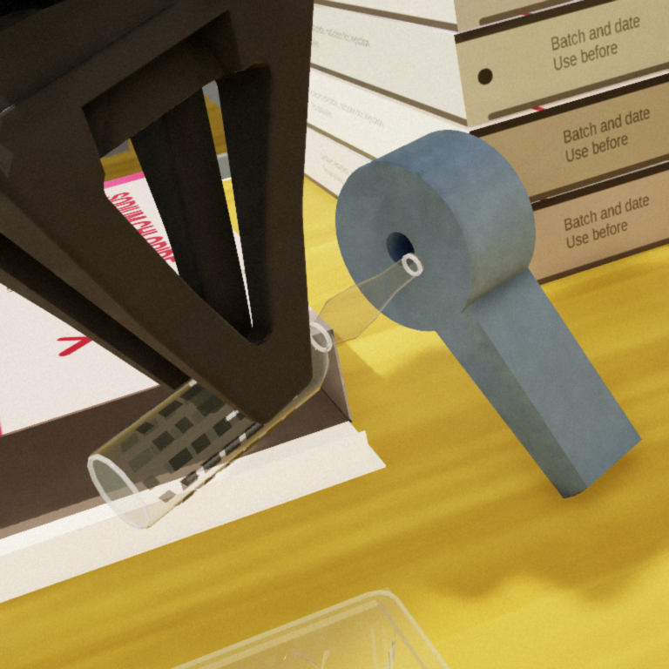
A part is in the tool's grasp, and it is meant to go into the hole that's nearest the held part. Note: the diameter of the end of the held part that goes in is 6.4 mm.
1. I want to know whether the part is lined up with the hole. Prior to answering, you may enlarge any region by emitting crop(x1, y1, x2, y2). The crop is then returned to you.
crop(320, 190, 510, 380)
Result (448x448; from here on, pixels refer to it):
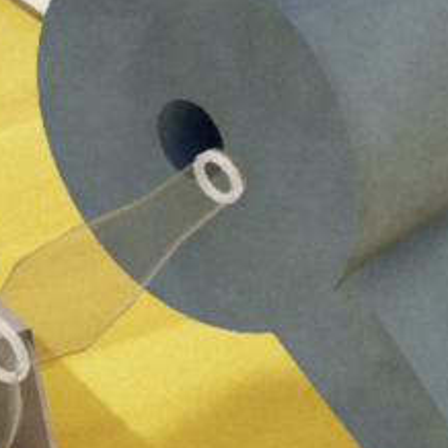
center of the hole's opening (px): (190, 140)
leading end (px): (239, 160)
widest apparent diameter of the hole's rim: 88 px
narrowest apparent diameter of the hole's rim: 59 px
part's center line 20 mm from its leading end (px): (92, 274)
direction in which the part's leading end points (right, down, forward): [0.67, -0.52, 0.52]
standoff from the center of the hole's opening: 3.4 mm
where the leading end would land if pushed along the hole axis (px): (263, 146)
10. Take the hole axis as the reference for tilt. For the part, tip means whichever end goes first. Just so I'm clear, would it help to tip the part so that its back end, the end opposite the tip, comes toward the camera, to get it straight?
Yes
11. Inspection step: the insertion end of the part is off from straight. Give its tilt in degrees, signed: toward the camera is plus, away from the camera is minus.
5°
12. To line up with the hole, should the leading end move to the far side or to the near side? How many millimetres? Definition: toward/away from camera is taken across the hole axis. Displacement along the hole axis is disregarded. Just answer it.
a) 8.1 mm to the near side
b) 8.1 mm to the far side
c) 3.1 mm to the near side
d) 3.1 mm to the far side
b
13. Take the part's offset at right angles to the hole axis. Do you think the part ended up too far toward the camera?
Yes
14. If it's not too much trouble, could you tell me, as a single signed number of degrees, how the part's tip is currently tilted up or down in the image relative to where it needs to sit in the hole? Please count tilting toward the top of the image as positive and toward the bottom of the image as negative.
+6°
